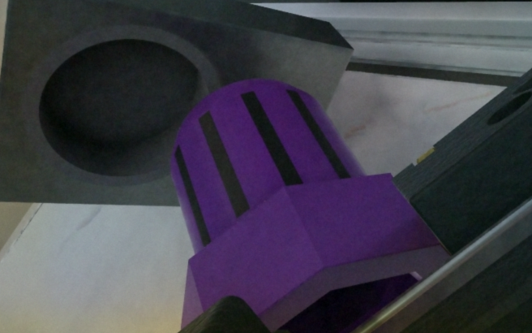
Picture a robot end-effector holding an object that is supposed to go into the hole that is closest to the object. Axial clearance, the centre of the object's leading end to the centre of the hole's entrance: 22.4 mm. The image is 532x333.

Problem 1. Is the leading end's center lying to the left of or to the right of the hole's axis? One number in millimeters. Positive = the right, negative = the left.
32.6

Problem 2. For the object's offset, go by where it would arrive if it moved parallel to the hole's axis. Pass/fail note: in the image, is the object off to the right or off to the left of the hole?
Off to the right

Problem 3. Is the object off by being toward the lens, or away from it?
Away from the lens, 8.5 mm.

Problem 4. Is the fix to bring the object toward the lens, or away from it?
Toward the lens, 8.5 mm.

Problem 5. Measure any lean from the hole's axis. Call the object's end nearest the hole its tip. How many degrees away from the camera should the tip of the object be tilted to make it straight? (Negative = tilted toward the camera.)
3.4°

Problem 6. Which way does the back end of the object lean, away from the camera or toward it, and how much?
Away from the camera, 3.4 degrees.
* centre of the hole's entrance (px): [129, 113]
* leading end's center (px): [247, 138]
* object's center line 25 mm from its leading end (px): [272, 191]
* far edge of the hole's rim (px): [155, 170]
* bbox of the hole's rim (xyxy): [38, 39, 209, 176]
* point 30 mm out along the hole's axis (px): [142, 169]
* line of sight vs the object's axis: 43.5 deg
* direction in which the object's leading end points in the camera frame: [-0.37, -0.62, 0.69]
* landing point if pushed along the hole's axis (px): [228, 101]
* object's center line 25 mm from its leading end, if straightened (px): [271, 188]
